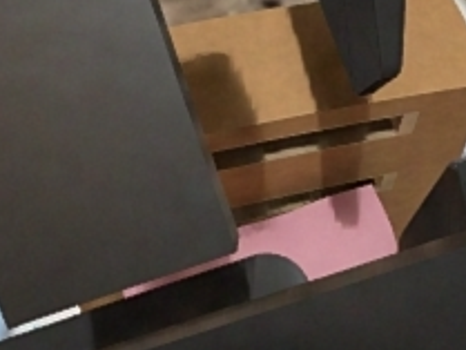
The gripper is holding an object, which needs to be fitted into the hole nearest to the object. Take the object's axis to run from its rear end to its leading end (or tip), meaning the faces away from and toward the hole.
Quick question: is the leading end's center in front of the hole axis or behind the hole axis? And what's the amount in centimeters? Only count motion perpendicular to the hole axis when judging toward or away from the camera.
0.17 cm in front
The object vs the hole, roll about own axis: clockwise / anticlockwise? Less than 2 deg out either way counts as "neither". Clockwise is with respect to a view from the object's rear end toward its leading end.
anticlockwise
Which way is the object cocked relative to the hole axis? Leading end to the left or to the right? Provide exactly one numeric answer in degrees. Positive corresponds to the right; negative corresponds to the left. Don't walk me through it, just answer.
+0.3
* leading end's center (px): [243, 227]
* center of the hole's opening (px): [246, 212]
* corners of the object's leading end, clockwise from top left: [118, 267], [370, 182], [371, 188], [122, 272]
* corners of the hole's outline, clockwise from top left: [101, 238], [383, 175], [378, 191], [107, 252]
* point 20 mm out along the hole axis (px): [266, 281]
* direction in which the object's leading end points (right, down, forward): [-0.27, -0.90, 0.34]
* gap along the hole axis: 0.47 cm
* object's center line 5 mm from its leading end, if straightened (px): [248, 244]
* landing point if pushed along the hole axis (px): [238, 211]
